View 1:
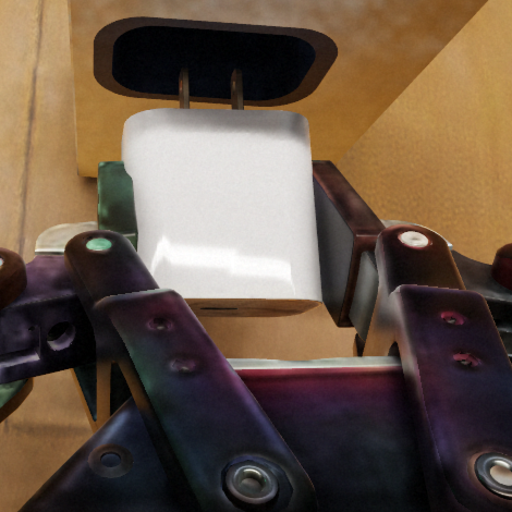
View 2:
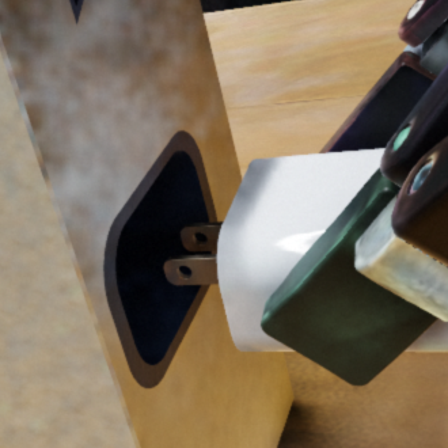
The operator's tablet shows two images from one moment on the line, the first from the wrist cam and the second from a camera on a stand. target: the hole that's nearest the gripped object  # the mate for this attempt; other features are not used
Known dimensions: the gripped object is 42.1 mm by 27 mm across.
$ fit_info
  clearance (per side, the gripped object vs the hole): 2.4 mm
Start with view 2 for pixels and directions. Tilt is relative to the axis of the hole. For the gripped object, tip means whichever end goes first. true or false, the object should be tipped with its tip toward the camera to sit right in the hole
false

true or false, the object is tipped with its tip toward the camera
true

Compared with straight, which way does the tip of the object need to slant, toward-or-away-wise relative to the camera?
Away from the camera

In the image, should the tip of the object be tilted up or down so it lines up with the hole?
up

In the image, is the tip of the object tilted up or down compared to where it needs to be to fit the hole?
down
